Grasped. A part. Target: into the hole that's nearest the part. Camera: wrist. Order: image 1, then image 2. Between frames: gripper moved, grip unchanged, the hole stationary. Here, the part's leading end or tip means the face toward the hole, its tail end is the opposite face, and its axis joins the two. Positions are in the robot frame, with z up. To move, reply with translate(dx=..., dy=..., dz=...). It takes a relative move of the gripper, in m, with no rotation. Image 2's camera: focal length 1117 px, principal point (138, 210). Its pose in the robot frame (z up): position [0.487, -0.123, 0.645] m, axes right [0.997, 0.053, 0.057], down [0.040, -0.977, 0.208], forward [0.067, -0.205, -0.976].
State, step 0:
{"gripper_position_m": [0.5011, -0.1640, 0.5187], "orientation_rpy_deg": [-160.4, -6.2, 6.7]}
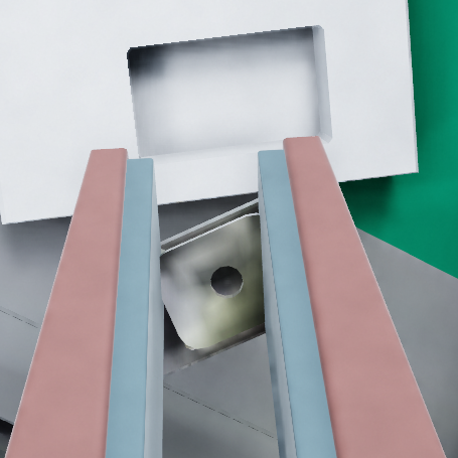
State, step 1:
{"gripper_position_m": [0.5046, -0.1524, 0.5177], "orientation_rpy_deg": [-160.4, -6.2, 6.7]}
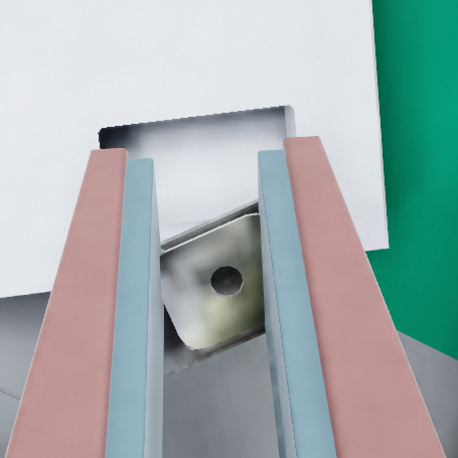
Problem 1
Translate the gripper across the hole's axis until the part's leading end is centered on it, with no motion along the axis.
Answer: translate(dx=-0.0007, dy=0.0096, dz=0.0000)
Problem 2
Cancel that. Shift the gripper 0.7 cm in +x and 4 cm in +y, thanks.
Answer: translate(dx=0.0070, dy=0.0400, dz=0.0000)
